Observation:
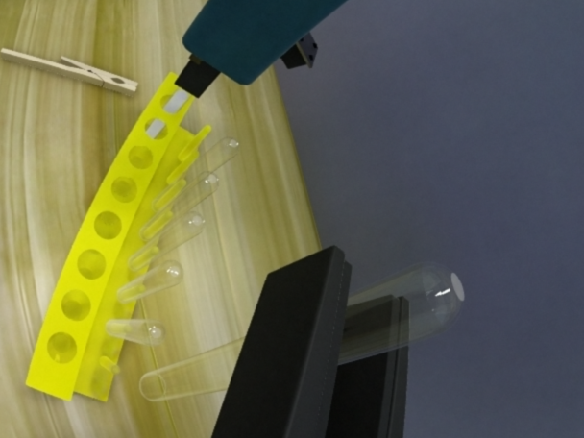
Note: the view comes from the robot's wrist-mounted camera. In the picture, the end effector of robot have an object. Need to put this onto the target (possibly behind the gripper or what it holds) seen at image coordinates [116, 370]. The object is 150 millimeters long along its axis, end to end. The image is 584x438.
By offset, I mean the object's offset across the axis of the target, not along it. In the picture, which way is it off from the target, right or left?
right
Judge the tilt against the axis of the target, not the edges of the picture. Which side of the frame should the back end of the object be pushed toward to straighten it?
Left
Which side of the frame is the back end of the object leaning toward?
Right
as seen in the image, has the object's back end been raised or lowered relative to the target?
it's been raised.
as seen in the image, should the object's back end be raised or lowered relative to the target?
it should be lowered.
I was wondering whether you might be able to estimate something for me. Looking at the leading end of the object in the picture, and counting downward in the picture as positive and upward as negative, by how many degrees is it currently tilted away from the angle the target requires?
+13°
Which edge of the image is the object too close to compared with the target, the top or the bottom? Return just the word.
top
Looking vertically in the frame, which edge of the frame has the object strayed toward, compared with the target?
The top edge
